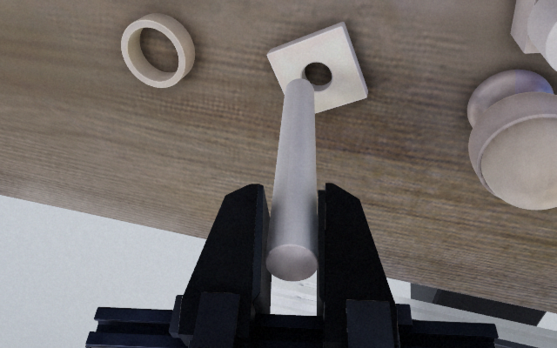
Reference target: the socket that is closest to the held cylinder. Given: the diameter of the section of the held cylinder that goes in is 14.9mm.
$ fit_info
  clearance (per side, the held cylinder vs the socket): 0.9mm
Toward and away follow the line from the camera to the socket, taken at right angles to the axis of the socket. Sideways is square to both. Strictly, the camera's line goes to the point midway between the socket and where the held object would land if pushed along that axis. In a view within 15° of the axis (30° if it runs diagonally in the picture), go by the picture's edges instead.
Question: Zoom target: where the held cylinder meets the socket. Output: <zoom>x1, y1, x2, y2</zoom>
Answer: <zoom>230, 30, 380, 180</zoom>
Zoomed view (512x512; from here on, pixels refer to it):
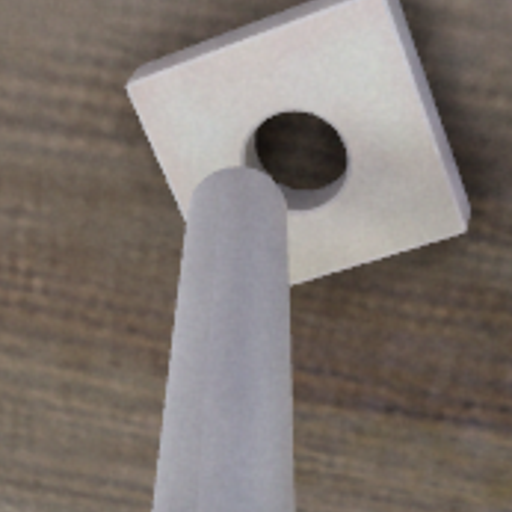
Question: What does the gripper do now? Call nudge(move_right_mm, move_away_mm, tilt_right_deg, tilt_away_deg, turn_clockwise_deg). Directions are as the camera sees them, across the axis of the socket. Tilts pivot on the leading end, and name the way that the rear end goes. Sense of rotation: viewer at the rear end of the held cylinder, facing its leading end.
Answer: nudge(5.1, 1.6, -9, 3, 0)
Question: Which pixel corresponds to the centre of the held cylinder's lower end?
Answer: [237, 212]
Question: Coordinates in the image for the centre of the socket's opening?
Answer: [295, 162]
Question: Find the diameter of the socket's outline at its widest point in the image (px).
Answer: 104 px
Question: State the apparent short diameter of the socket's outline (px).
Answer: 98 px
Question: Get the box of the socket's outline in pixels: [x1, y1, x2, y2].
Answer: [245, 112, 347, 210]
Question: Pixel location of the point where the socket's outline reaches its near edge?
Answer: [316, 116]
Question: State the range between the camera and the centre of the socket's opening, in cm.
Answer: 24.5 cm
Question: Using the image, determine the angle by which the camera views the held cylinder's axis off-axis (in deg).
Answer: 24.1°
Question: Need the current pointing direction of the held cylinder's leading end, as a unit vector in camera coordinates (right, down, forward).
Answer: [0.07, -0.57, 0.82]
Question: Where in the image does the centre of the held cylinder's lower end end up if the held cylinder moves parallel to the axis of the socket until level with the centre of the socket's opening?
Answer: [271, 141]
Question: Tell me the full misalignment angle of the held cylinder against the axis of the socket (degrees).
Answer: 9.3°
